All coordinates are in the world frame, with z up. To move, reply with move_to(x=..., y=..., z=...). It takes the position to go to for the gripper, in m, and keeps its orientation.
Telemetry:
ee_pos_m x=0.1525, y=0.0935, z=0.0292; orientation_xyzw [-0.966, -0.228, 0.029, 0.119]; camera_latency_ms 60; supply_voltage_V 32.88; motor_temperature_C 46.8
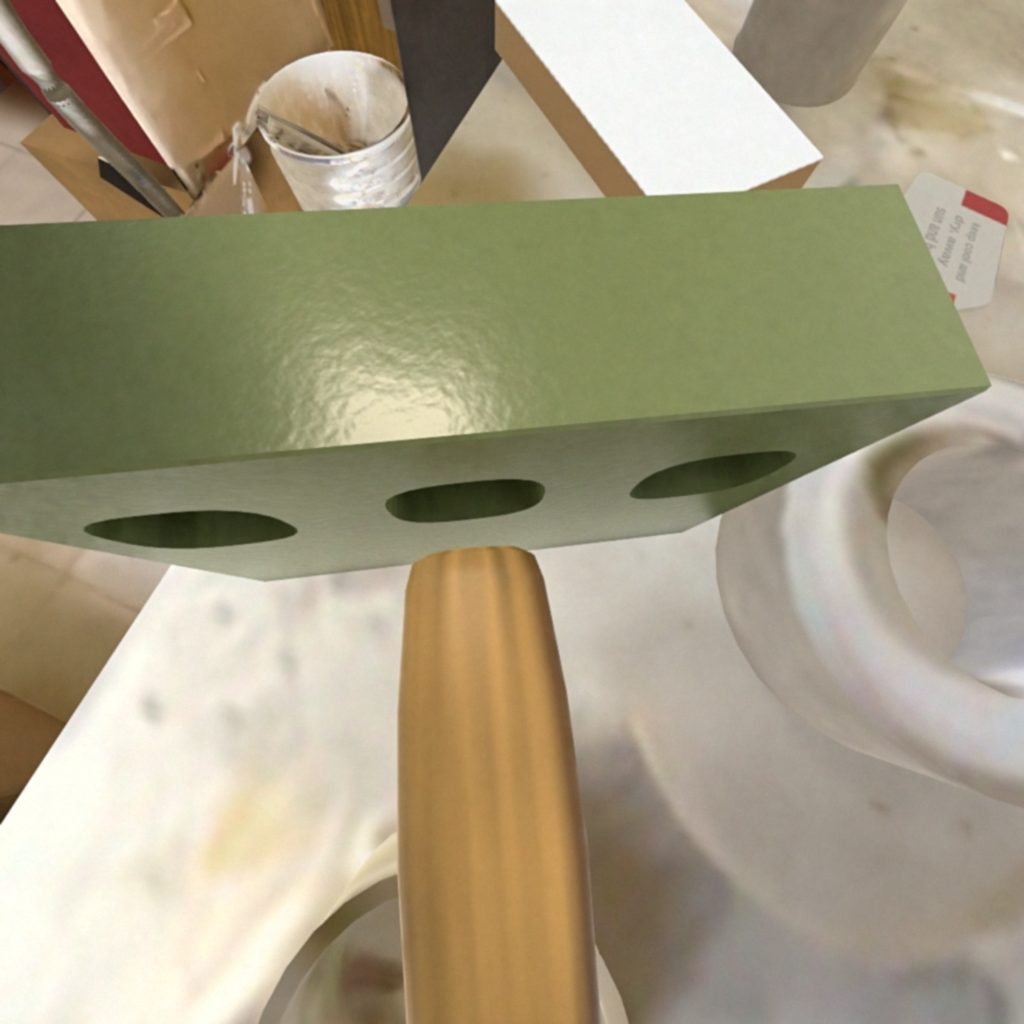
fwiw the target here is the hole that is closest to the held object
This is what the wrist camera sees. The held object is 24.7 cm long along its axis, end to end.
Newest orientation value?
[-0.966, -0.228, 0.029, 0.119]

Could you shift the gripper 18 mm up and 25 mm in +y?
move_to(x=0.1525, y=0.1185, z=0.0472)
